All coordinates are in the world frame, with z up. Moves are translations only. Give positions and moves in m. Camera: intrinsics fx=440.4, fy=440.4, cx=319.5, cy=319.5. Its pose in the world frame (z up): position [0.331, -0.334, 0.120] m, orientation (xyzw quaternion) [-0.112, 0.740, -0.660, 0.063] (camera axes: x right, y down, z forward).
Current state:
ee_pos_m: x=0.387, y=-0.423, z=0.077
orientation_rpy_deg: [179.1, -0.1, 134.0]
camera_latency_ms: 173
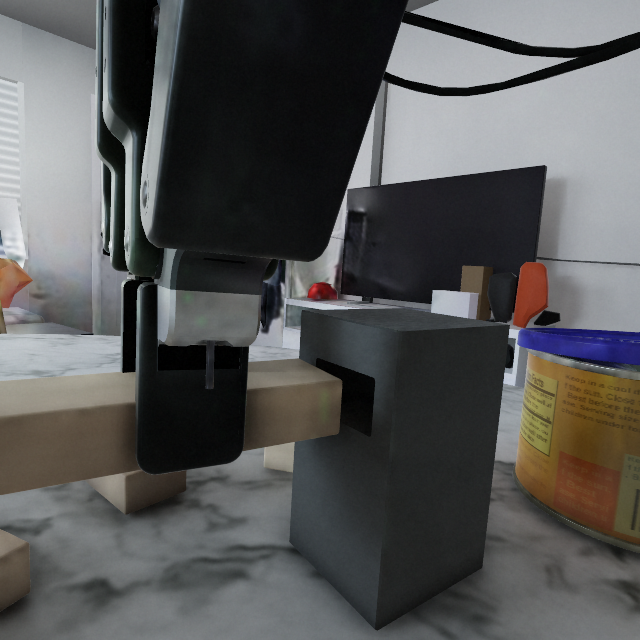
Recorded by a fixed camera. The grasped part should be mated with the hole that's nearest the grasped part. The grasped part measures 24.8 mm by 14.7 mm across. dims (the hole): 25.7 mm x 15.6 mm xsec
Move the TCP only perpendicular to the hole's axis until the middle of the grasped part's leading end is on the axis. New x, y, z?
x=0.383, y=-0.420, z=0.078

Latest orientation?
[179.1, -0.1, 134.0]
